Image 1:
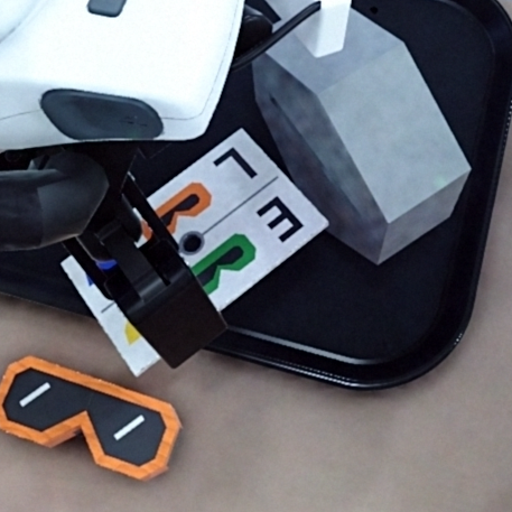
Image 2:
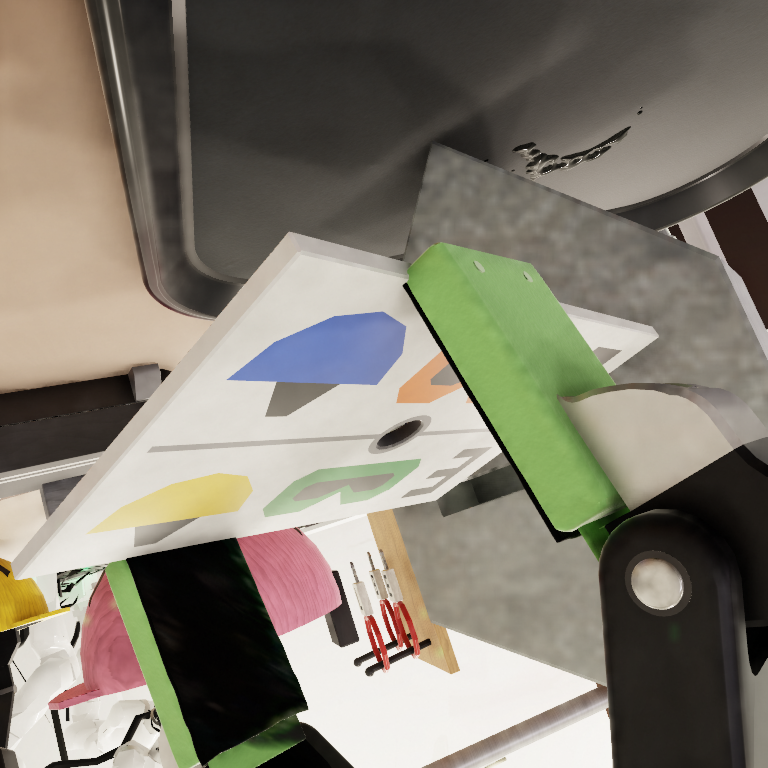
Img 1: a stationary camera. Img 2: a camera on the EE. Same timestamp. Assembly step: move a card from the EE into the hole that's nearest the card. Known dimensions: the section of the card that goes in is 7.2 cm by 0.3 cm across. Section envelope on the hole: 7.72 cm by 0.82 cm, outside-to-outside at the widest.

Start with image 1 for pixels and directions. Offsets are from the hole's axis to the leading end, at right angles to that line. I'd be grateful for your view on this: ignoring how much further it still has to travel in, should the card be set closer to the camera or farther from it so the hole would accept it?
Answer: closer
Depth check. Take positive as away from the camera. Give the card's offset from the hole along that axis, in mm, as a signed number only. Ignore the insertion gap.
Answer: +11.1
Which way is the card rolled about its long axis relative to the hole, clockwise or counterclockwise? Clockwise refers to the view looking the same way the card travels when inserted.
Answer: Counterclockwise
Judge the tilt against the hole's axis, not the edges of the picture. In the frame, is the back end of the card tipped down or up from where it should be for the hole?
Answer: down
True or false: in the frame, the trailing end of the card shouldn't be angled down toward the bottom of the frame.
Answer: True
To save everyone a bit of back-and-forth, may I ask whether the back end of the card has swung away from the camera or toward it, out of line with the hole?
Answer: Away
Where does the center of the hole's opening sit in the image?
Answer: (313, 155)
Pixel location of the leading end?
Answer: (283, 174)
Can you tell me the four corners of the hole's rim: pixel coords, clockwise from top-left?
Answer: (269, 91), (361, 215), (360, 221), (269, 99)
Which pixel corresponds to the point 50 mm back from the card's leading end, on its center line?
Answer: (201, 237)
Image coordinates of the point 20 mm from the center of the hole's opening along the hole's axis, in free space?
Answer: (278, 177)
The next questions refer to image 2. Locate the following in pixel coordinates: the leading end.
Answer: (533, 422)
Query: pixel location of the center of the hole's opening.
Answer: (557, 460)
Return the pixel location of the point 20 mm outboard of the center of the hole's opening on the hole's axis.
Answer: (529, 469)
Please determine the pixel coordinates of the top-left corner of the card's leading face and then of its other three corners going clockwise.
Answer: (431, 490), (650, 326), (658, 337), (436, 500)
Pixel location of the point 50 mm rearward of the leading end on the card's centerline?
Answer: (412, 427)
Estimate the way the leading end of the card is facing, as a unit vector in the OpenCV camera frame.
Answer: [0.62, 0.02, 0.78]
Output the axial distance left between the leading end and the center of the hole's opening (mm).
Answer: 15.3 mm
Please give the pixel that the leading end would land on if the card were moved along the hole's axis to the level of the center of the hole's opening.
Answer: (554, 418)
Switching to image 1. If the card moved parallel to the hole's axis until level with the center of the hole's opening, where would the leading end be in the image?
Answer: (309, 158)
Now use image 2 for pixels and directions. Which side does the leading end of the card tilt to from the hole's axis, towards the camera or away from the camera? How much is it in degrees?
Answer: Towards, 5 degrees
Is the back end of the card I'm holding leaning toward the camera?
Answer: No.
